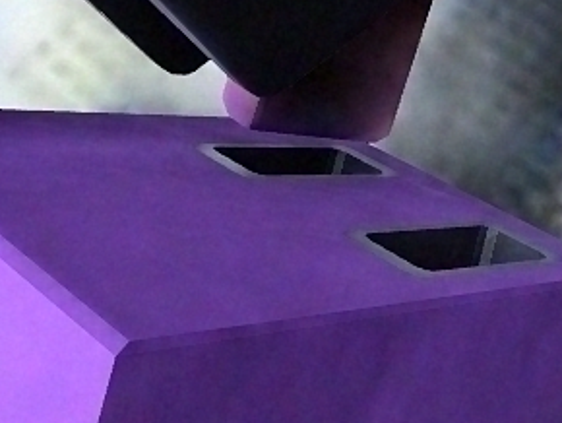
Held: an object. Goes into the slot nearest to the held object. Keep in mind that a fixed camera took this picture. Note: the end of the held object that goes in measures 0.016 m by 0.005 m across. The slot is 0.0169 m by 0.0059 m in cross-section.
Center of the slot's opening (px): [301, 160]
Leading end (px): [303, 127]
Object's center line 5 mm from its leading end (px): [322, 71]
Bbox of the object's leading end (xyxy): [213, 107, 390, 147]
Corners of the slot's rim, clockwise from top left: [208, 146], [337, 147], [388, 173], [258, 175]
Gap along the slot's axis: 3 mm
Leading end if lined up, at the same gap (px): [309, 129]
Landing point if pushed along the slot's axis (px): [295, 159]
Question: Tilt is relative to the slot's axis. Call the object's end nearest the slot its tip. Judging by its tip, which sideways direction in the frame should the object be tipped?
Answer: Right
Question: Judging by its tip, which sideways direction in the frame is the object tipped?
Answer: Left
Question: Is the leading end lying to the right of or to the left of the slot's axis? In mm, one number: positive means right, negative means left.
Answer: 0
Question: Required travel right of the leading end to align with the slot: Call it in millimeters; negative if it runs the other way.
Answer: 0
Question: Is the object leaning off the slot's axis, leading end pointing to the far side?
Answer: Yes
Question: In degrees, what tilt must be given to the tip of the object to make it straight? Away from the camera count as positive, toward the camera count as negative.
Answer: -2°
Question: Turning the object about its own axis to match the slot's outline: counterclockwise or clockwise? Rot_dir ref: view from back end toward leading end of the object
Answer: Counterclockwise
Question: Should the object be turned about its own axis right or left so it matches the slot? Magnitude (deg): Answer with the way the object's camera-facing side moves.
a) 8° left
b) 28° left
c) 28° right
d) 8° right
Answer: d
